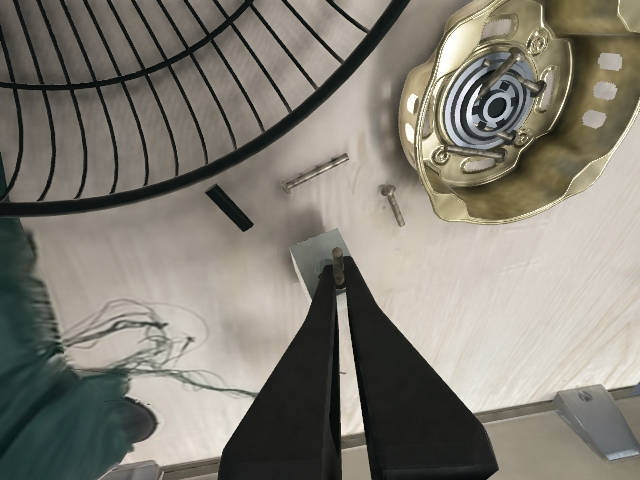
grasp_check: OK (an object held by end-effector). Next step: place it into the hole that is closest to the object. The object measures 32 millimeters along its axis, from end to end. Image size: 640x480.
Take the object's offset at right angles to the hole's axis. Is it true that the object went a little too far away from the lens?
No
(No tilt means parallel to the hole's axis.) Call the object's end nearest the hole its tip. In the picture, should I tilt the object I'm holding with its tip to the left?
Yes
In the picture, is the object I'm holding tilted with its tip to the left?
No
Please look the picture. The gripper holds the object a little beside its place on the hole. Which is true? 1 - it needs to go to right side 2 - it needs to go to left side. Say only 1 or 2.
2
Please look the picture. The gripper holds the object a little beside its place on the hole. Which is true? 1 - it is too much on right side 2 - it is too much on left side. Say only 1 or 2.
1
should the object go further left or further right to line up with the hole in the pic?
further left
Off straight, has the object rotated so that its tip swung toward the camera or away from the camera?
Toward the camera
